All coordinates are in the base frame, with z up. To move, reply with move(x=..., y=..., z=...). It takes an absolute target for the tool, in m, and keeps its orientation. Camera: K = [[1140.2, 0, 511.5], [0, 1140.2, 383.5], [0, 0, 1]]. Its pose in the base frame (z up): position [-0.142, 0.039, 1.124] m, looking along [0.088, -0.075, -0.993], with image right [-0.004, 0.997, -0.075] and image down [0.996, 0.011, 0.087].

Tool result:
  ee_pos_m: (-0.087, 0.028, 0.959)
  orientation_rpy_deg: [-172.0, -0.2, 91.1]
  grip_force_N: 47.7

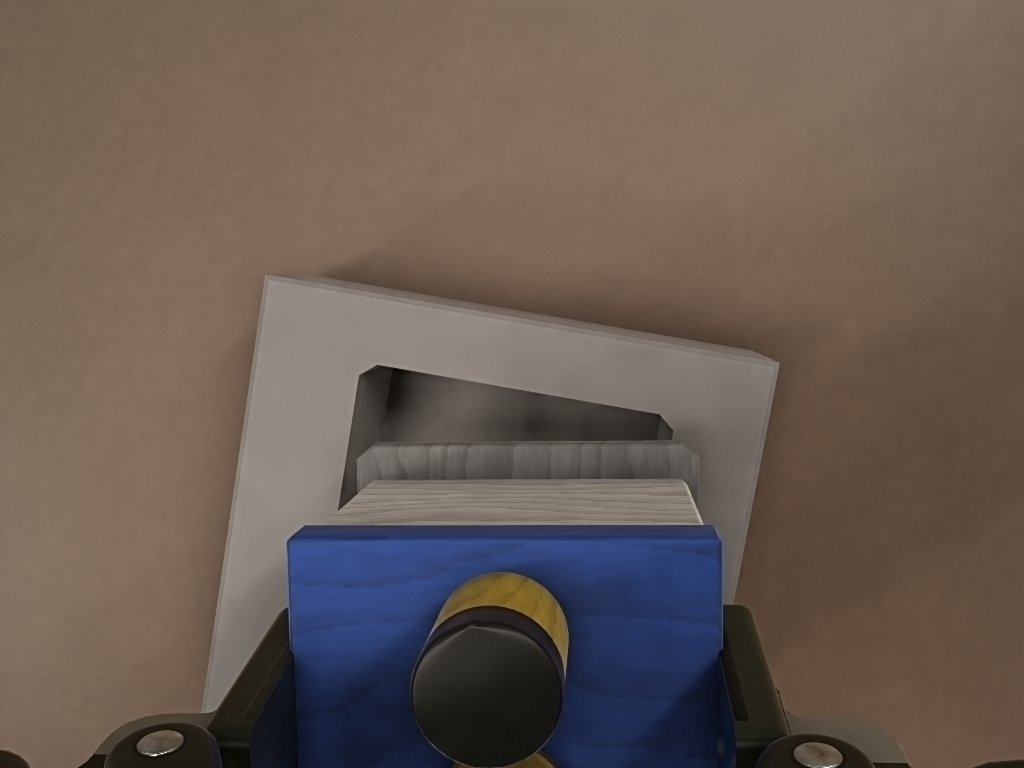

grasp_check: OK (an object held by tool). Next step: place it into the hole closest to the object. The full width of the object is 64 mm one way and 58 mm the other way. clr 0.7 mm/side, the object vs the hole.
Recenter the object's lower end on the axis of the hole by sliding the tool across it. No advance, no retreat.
move(x=-0.094, y=0.019, z=0.959)
